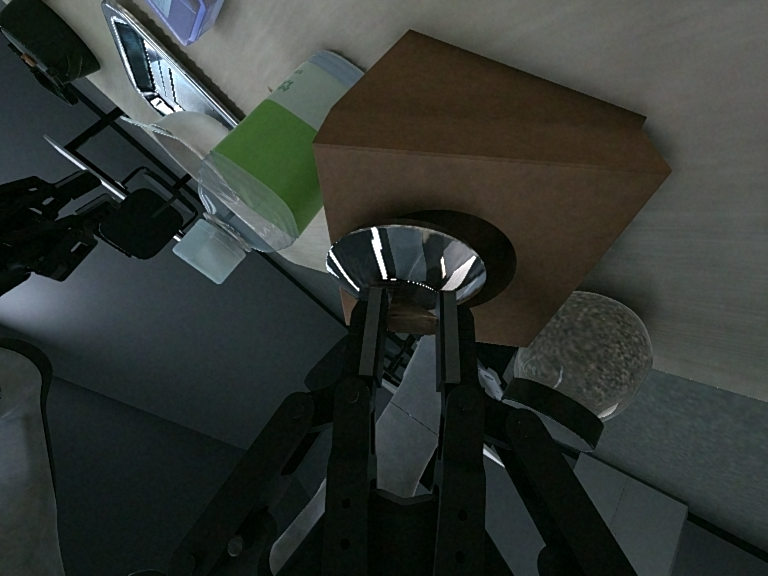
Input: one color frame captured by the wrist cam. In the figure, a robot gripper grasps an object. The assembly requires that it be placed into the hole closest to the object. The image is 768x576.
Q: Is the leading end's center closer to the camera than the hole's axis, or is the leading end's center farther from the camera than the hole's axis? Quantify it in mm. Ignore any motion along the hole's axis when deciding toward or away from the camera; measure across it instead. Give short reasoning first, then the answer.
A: Leading end at (405, 264), hole at (435, 270)
Gap along the axis ≈ 6.1 mm
Pushed straight in, it lands at (406, 256)
Its miss has a component of 11.4 px closer to the camera
Scale that way ≈ 1.25 px/mm
Offset = 11.4 / 1.25 = 9.1 mm
So: 9.1 mm closer
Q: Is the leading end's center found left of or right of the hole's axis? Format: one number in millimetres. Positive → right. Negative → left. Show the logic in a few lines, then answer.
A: Leading end at (405, 264), hole at (435, 270)
Gap along the axis ≈ 6.1 mm
Pushed straight in, it lands at (406, 256)
Its miss has a component of 30.5 px left
Scale that way ≈ 1.87 px/mm
Offset = 30.5 / 1.87 = 16.3 mm
So: -16.3
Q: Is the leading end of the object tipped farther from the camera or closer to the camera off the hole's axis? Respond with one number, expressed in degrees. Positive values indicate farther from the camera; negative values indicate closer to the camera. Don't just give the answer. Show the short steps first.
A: Leading end at (405, 264)
30 mm back along its center line: (399, 318)
If it were straight, that would be at (398, 313)
The difference has a component of 5.3 px farther from the camera
At about 1.15 px/mm, that's 5.3 / 1.15 = 4.6 mm
Its tail end leans asin(4.6 / 30) = 9° that way, so its leading end points closer to the camera
So: -9
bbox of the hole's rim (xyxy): [362, 209, 516, 311]
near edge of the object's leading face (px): (406, 218)
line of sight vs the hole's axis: 49°
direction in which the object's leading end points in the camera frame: [0.13, -0.87, 0.47]
